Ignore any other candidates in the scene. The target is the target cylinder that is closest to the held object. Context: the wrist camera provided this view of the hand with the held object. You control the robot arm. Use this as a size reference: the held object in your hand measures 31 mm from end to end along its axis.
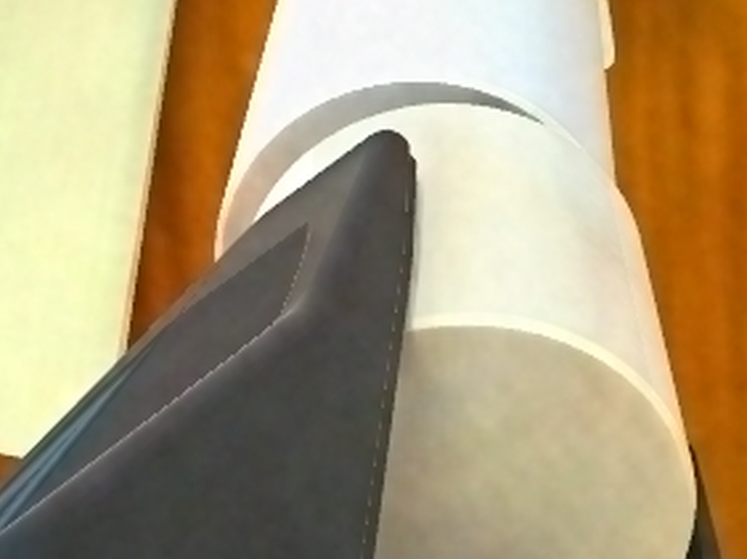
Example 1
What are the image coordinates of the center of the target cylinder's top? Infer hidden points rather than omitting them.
[417, 267]
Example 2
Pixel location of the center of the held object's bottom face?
[441, 282]
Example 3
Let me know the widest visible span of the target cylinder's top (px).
408 px
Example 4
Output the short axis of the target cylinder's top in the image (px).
363 px
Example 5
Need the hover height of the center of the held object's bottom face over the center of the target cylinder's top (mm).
3 mm
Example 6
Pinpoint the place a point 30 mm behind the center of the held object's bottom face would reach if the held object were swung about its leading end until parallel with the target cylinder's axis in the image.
[431, 492]
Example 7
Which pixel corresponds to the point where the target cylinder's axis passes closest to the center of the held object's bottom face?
[415, 284]
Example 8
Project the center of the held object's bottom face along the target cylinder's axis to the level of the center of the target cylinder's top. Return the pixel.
[442, 265]
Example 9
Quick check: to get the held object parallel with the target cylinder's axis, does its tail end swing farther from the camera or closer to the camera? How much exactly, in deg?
Closer, 4 degrees
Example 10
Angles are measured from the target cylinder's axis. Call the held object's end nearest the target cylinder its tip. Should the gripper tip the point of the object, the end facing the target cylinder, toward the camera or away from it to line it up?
Away from it
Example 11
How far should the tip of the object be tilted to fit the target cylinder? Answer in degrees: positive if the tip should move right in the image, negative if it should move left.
+4°
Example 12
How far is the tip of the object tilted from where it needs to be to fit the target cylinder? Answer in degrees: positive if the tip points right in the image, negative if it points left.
-4°
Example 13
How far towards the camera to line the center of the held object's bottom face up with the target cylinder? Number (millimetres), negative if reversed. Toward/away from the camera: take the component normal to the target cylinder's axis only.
0
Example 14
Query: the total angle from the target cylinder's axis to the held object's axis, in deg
5 degrees
